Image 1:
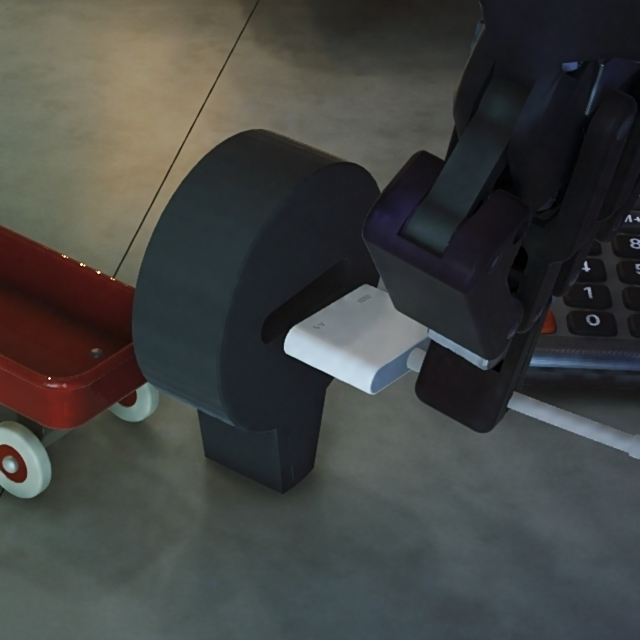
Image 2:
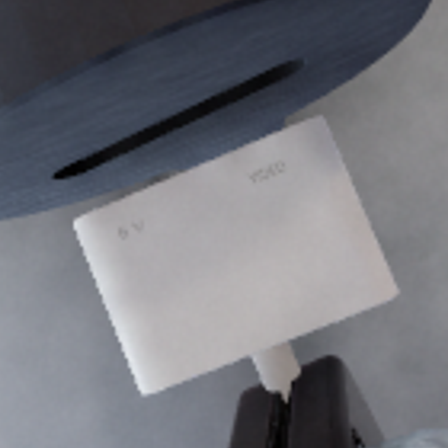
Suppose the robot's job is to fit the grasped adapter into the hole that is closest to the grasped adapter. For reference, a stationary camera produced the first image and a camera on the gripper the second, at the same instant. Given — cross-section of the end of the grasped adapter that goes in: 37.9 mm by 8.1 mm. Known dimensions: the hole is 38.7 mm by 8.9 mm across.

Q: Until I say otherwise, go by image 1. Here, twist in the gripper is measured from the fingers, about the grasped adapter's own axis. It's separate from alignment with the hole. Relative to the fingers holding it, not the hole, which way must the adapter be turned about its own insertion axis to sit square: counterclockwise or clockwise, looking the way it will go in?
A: Counterclockwise
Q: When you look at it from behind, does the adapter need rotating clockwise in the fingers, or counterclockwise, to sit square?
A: counterclockwise
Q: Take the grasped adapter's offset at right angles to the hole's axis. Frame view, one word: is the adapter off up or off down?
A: down
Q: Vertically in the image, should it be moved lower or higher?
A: Higher
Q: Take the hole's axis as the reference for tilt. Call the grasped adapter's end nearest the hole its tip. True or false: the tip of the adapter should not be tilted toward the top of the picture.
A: True
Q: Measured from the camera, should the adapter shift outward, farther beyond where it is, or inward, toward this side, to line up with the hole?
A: Inward
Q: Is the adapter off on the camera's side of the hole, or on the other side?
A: the other side
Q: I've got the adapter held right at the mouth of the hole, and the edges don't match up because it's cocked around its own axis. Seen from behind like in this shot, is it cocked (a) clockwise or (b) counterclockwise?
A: a
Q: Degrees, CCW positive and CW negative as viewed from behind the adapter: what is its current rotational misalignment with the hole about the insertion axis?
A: -7°
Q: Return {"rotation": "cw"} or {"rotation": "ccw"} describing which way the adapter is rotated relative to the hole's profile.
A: {"rotation": "cw"}
